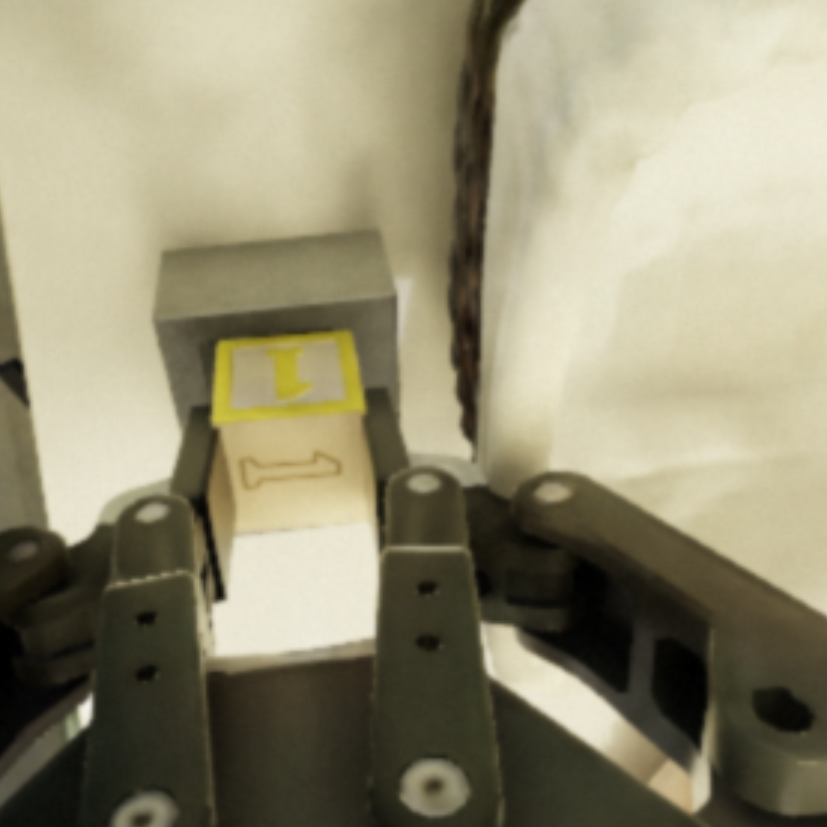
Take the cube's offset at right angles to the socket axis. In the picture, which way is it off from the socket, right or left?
right
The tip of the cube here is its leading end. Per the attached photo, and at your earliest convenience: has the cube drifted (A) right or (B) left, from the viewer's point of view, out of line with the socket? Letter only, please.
A
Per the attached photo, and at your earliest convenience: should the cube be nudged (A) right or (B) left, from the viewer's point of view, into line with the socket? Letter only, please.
B
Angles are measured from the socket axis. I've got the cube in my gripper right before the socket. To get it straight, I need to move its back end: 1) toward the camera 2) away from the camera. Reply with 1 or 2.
2
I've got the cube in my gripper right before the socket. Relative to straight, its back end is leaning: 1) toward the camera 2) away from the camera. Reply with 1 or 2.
1
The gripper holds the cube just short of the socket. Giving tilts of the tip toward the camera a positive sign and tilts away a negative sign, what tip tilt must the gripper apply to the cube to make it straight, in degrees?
+4°
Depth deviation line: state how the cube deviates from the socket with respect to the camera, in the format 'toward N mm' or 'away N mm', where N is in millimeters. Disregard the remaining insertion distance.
toward 1.8 mm
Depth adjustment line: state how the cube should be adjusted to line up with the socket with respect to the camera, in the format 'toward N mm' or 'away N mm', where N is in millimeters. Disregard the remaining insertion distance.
away 1.8 mm
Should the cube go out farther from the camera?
Yes
